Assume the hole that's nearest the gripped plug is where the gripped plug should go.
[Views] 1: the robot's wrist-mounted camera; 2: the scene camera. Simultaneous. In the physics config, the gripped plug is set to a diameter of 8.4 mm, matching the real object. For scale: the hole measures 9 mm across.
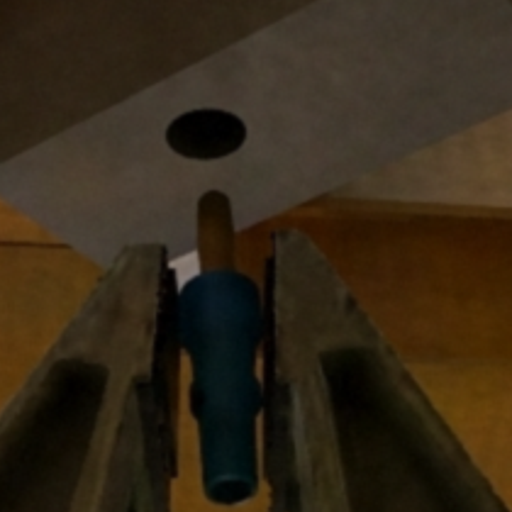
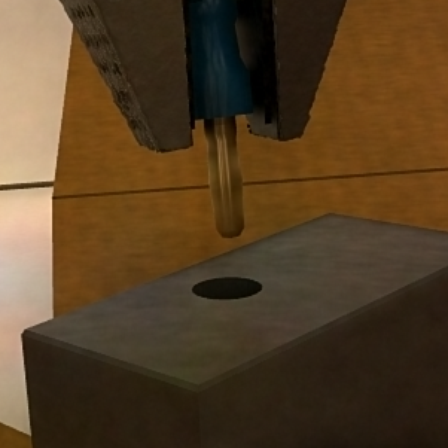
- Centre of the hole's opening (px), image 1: (206, 134)
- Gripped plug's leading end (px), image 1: (213, 195)
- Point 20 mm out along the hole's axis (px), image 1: (216, 285)
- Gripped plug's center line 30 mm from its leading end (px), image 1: (226, 412)
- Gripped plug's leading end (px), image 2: (231, 238)
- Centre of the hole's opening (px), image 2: (227, 288)
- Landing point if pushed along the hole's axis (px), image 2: (233, 292)
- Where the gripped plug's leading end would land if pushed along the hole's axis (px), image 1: (209, 144)

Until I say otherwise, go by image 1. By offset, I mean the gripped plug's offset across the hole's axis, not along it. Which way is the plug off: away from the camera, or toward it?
away

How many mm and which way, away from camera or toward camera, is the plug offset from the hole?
1.8 mm away from the camera.

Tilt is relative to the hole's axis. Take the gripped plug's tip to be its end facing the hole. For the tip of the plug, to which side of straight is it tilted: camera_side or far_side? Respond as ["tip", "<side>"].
["tip", "far_side"]

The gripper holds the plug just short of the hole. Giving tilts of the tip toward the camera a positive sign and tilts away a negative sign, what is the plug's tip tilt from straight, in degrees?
-10°

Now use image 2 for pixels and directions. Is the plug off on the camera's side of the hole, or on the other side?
the camera's side

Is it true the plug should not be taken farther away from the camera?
No
